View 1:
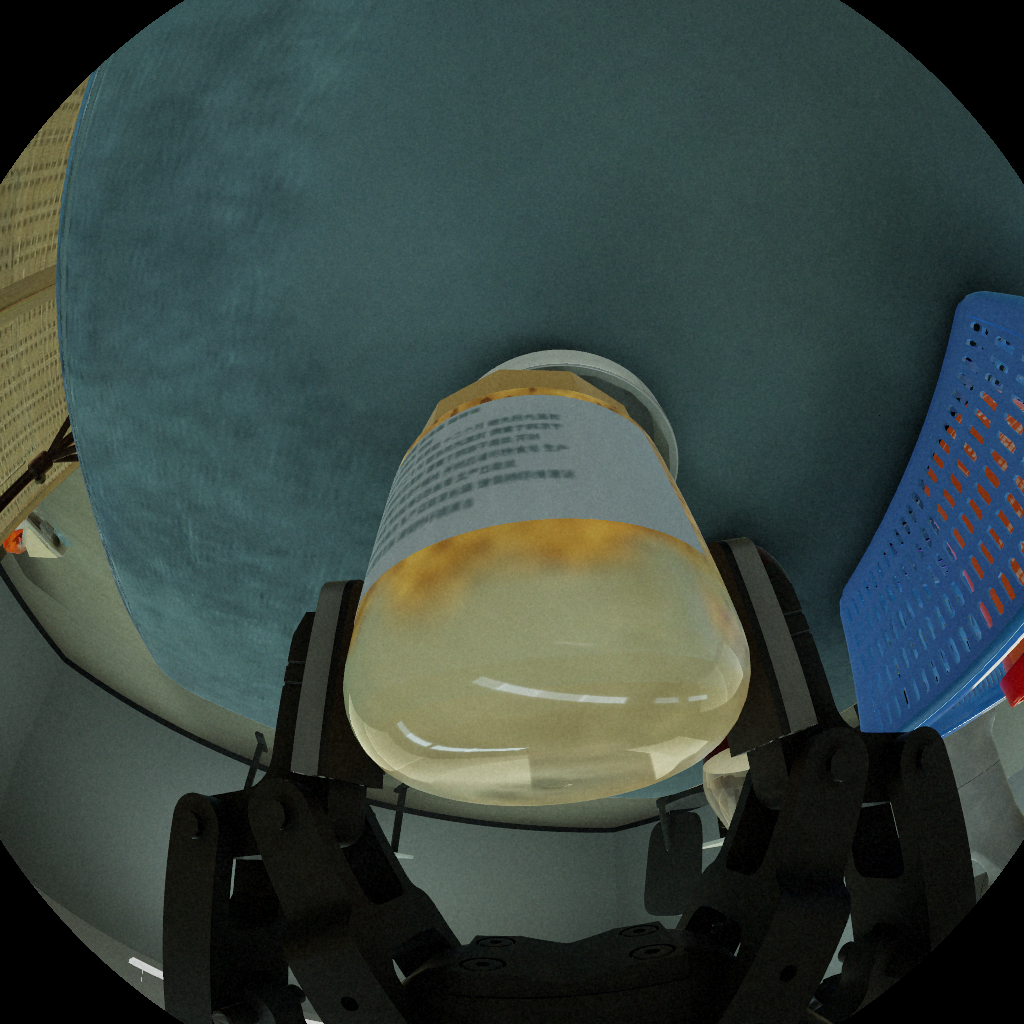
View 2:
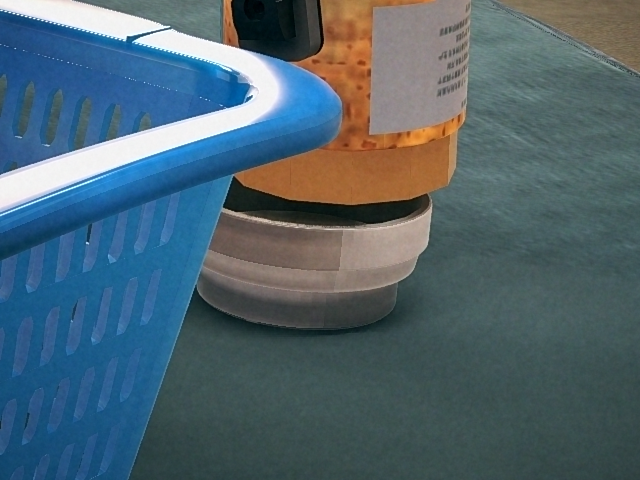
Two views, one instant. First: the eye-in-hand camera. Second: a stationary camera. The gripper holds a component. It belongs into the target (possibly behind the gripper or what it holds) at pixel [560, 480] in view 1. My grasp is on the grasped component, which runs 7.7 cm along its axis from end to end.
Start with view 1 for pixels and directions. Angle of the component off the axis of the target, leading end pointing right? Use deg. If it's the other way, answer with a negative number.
-4
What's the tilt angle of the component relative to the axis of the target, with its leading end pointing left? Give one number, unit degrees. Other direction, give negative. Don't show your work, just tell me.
4
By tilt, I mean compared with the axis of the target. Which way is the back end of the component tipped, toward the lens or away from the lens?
Away from the lens
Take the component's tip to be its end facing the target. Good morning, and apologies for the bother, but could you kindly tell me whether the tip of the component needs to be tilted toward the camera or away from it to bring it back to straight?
Away
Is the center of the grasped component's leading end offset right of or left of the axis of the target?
Left
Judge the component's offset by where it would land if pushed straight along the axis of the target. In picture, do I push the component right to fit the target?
Yes
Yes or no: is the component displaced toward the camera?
Yes
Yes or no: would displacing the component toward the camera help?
No
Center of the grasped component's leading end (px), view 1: (528, 477)
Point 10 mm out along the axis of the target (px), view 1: (562, 501)
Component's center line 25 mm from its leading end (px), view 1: (534, 544)
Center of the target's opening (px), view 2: (305, 188)
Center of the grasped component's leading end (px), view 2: (341, 167)
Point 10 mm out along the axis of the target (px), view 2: (308, 153)
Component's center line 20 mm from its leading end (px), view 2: (343, 97)
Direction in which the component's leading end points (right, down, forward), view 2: [-0.02, 0.94, 0.34]
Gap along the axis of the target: 5.8 mm
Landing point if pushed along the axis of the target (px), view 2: (339, 187)
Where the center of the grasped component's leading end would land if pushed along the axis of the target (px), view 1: (528, 465)
